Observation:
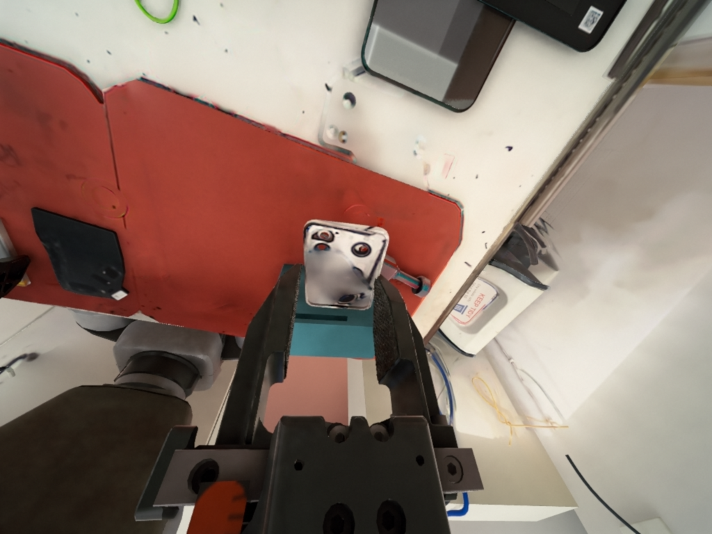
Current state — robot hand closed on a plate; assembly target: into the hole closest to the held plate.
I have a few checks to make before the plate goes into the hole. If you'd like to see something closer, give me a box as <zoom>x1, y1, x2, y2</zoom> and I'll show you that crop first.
<zoom>200, 130, 420, 350</zoom>
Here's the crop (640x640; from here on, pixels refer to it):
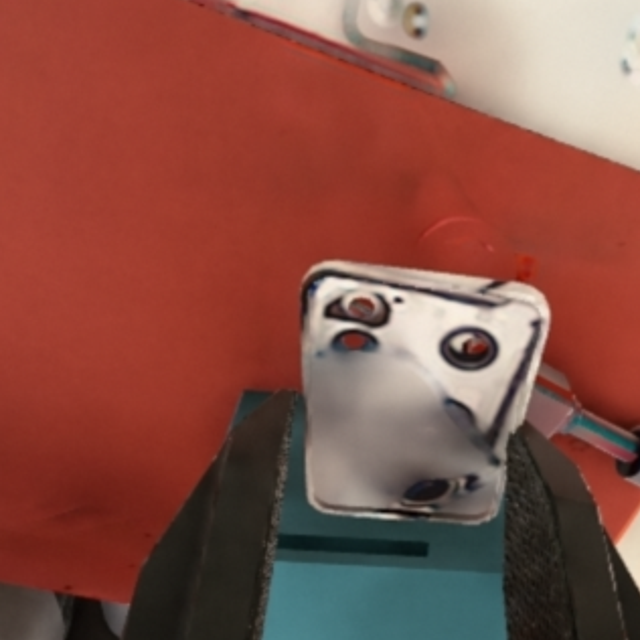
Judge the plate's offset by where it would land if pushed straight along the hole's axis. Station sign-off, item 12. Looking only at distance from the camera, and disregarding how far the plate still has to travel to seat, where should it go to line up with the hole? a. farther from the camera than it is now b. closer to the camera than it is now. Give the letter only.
a
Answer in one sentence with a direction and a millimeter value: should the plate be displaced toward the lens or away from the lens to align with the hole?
It should be displaced 3.9 mm away from the lens.
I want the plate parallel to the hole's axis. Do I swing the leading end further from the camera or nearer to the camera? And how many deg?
11.7 deg nearer
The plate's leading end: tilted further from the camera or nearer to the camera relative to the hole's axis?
Further
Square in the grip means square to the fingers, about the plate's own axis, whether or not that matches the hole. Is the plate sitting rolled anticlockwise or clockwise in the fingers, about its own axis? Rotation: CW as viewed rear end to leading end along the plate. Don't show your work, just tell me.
Clockwise
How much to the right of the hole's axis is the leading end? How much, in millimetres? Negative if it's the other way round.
+13.4
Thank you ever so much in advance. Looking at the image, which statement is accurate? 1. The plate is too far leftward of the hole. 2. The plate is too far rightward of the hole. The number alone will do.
2
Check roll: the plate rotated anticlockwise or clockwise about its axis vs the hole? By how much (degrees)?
1.1 deg clockwise
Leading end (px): (402, 514)
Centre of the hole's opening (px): (338, 544)
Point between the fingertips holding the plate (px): (412, 410)
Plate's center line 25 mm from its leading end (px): (412, 438)
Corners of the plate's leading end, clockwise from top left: (319, 502), (484, 515), (485, 526), (317, 514)
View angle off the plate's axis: 34.7 deg
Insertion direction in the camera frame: [-0.13, 0.82, 0.56]
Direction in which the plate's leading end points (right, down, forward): [-0.13, 0.69, 0.71]
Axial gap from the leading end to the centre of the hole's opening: 14.3 mm
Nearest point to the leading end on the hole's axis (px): (341, 498)
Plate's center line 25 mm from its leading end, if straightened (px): (413, 420)
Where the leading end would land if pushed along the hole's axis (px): (396, 560)
